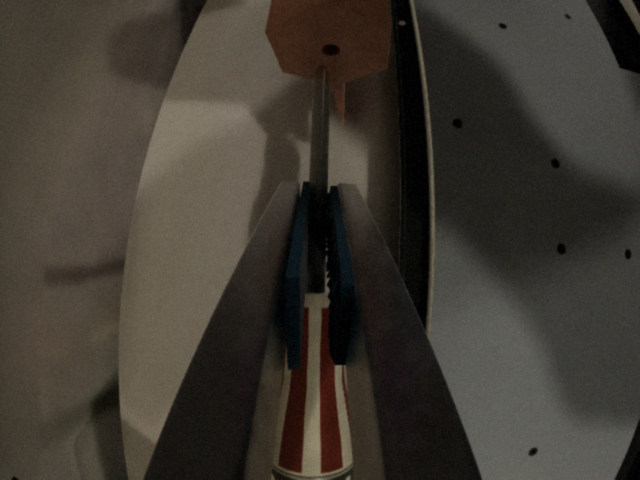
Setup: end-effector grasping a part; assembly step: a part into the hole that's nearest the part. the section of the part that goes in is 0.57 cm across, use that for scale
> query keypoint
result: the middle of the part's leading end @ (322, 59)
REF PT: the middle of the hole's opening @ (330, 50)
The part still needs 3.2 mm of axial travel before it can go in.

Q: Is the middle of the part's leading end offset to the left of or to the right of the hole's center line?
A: left
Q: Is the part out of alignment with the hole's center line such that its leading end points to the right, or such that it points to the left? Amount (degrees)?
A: 0.4° left
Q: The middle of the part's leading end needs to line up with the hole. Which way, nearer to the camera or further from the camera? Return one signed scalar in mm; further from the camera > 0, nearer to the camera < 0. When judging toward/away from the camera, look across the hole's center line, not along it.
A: -2
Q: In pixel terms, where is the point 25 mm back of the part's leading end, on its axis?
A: (320, 118)
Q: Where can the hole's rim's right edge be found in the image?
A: (340, 50)
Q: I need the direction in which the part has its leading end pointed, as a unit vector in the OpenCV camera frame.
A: [0.03, -0.99, 0.10]
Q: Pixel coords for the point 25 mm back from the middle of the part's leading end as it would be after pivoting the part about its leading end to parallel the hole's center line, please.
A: (319, 118)
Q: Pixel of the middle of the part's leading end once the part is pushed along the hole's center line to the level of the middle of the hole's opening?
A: (322, 53)
